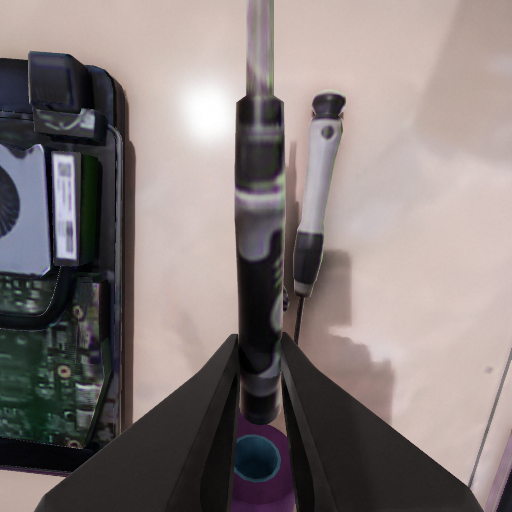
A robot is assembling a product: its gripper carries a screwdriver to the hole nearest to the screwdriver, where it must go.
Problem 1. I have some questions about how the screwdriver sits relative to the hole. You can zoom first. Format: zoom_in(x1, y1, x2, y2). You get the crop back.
zoom_in(170, 222, 460, 512)
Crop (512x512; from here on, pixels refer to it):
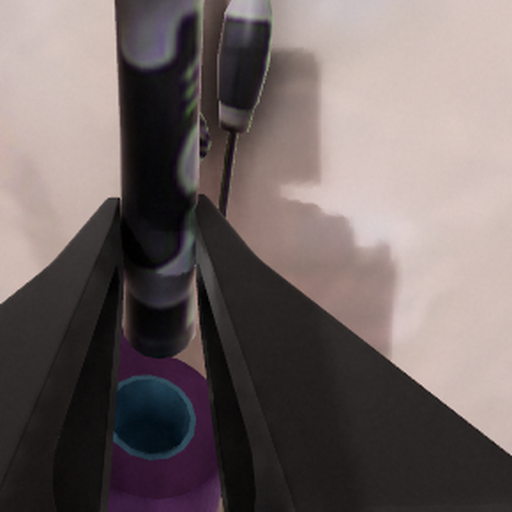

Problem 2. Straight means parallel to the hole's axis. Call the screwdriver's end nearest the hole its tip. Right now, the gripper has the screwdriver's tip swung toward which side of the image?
Right

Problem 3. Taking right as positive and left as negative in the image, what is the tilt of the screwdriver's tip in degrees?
5°

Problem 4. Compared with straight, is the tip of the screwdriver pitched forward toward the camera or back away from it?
The tip is pitched back away from the camera.

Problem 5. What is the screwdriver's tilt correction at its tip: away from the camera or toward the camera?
The tip needs 17° toward the camera.

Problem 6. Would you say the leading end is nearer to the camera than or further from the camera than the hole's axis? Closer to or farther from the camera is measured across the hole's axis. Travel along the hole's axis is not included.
further
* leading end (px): (159, 325)
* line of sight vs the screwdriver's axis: 34 degrees
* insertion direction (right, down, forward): [-0.11, 0.98, 0.19]
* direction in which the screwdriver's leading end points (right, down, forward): [0.01, 0.89, 0.45]
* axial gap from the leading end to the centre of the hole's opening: 17 mm
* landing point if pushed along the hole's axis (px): (152, 382)
